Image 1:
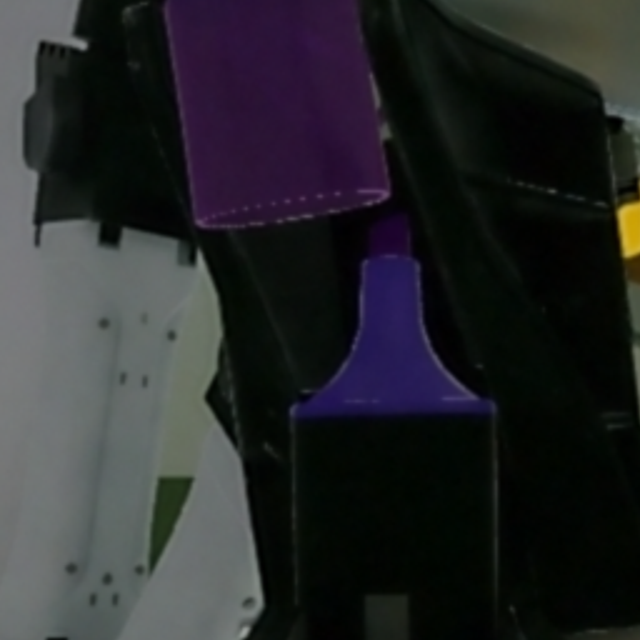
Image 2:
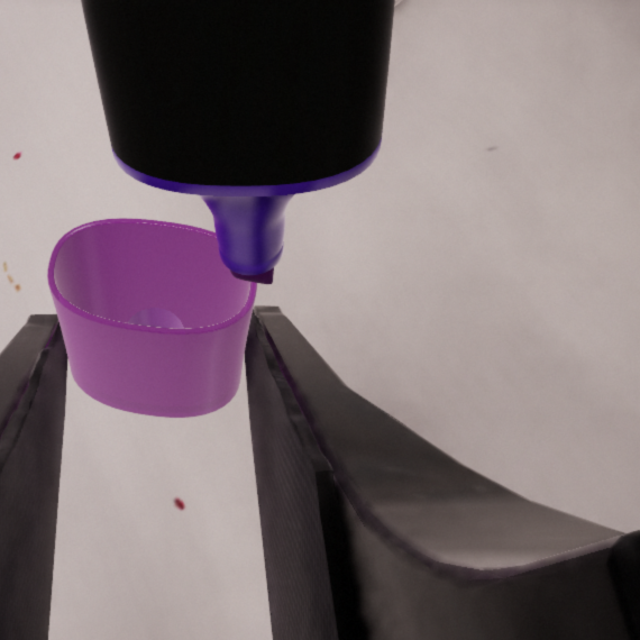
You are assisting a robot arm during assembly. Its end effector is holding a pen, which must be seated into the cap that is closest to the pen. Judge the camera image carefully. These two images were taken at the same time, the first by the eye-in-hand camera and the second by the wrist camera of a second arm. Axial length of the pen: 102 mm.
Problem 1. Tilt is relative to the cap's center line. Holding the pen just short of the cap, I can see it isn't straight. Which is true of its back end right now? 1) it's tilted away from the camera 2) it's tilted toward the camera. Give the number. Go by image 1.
2
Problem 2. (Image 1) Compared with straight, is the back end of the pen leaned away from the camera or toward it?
Toward the camera
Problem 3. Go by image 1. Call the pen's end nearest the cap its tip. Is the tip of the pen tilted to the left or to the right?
The tip is tilted to the right.
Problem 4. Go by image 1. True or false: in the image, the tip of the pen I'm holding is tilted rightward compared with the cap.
True
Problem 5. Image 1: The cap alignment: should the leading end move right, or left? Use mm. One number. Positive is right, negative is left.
-13.0
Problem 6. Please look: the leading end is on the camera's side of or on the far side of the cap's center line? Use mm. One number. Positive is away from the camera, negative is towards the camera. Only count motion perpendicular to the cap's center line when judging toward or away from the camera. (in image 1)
-0.9
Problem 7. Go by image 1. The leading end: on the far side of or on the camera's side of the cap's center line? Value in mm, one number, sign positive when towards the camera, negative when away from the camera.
0.9
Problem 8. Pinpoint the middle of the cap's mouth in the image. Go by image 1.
(293, 209)
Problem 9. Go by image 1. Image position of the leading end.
(390, 213)
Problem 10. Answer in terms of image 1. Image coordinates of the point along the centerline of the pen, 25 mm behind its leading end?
(393, 397)
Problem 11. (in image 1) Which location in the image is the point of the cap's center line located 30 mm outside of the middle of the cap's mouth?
(325, 427)
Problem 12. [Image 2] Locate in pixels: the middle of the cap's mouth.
(152, 273)
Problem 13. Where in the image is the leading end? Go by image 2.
(254, 281)
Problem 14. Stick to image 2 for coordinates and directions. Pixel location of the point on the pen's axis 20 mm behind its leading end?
(247, 173)
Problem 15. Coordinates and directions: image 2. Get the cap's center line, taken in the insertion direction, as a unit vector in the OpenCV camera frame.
[0.01, 0.45, 0.89]
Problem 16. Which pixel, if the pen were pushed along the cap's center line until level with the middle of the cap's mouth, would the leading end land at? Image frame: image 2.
(252, 291)
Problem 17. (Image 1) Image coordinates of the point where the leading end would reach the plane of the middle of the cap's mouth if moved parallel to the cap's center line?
(387, 194)
